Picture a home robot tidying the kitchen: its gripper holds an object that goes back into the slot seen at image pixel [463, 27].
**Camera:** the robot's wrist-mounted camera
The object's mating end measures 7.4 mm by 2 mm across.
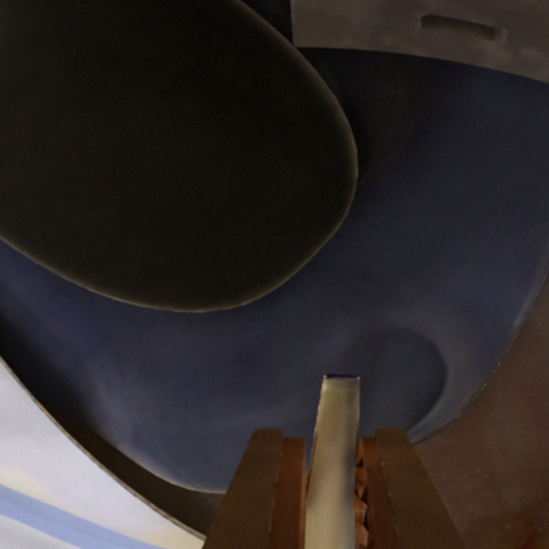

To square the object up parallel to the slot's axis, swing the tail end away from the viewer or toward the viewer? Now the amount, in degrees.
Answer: Toward, 7°
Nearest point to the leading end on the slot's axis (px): [443, 415]

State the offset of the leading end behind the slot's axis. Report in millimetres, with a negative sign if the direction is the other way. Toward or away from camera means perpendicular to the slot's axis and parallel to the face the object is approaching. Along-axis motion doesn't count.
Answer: 10.5

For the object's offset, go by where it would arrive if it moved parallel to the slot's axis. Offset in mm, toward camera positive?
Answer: -10.5 mm
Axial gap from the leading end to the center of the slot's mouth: 40.4 mm
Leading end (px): [341, 377]
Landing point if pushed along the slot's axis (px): [351, 59]

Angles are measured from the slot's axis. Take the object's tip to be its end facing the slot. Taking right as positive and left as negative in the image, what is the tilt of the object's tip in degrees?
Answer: 3°

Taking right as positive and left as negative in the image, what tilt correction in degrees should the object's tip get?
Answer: -3°

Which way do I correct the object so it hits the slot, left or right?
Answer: right

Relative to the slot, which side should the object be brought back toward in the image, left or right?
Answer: Right

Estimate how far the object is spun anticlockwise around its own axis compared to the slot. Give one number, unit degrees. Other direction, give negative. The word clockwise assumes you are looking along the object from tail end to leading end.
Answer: 1
